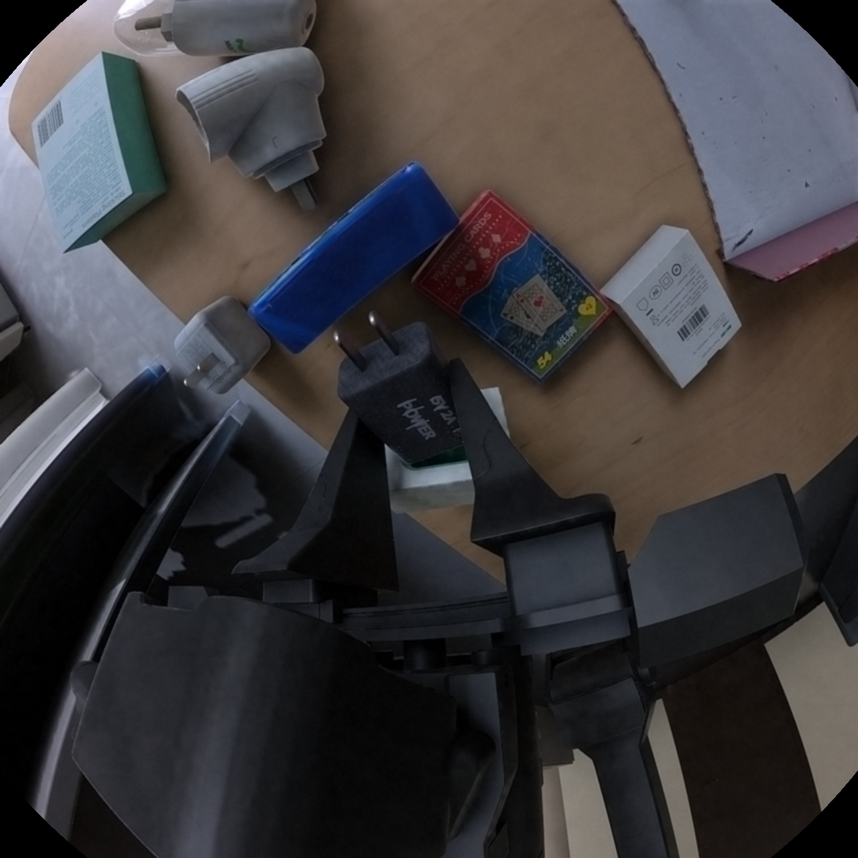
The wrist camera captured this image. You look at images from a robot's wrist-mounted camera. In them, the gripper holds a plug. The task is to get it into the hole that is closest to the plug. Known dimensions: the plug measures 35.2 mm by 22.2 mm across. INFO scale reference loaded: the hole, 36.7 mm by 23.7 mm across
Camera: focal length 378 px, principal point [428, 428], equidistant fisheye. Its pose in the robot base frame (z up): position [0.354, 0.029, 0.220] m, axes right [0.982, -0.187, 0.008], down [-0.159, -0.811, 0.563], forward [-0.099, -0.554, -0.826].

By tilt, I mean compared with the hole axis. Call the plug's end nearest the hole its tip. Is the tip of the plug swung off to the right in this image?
Yes.

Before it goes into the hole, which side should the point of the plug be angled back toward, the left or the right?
It should be angled back toward the left.

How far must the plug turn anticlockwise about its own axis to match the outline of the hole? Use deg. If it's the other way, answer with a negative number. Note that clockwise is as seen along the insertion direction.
-4

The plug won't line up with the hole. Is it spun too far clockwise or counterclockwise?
It's spun 4° too far counterclockwise.

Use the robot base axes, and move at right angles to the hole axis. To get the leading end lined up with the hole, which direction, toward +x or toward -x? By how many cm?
+x, 0.16 cm

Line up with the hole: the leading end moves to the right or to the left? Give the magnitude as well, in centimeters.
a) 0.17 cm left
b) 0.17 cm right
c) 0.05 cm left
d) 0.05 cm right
b

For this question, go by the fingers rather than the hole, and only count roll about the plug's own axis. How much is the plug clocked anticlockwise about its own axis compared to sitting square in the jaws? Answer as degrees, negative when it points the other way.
5

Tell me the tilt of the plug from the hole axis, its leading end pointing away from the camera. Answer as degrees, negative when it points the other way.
-14

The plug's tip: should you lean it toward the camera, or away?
away

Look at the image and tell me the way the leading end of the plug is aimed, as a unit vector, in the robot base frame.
[0.27, -0.92, -0.28]

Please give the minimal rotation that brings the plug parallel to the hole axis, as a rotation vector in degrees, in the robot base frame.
[12, 8, -14]

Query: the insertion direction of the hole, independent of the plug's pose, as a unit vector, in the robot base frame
[0.00, -0.87, -0.49]

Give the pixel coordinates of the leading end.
[439, 432]

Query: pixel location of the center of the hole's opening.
[445, 437]

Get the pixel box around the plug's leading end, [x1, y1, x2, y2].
[401, 401, 481, 464]

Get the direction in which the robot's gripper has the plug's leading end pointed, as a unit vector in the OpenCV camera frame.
[0.44, 0.54, 0.72]

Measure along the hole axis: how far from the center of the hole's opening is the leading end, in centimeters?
0.72 cm

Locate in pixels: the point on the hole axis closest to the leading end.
[442, 429]

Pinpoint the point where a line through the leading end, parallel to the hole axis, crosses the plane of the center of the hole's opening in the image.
[441, 439]
